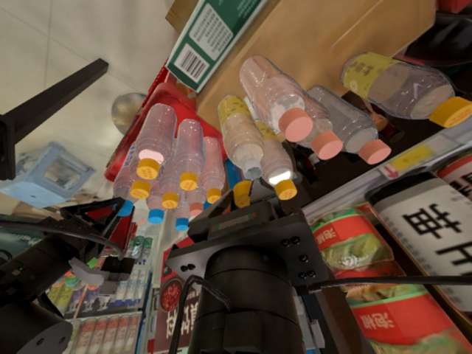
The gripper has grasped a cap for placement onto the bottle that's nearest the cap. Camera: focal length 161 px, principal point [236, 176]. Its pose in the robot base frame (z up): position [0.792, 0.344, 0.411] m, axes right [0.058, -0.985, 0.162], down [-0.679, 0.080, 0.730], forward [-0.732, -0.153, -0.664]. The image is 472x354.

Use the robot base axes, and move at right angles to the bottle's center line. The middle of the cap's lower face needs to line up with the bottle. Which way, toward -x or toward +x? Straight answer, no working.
+x
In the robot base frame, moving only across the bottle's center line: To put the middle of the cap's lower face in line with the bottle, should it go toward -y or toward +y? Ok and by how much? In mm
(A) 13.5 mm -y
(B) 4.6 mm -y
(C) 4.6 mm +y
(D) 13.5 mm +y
A
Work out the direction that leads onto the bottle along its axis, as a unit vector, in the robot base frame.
[0.00, 0.00, -1.00]
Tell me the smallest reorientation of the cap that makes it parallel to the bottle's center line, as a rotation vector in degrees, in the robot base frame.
[6, -2, 0]
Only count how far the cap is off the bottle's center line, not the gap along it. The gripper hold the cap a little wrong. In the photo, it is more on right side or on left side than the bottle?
Left side
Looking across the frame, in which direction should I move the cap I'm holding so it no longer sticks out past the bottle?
To the right.
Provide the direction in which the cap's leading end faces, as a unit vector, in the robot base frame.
[-0.04, -0.10, -0.99]
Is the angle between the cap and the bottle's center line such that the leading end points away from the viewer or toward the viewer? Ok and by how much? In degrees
away, 4°
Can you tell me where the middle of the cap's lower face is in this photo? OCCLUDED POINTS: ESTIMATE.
[245, 189]
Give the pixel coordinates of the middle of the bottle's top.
[253, 173]
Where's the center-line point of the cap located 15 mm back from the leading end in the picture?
[247, 199]
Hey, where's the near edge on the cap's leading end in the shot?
[243, 180]
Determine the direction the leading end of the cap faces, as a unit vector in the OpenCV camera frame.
[-0.06, -0.70, 0.71]
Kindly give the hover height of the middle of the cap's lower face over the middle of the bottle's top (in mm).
20.0 mm
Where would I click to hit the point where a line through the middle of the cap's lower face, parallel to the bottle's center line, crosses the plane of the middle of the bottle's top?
[242, 177]
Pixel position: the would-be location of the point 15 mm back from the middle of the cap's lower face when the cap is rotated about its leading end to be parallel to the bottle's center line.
[248, 199]
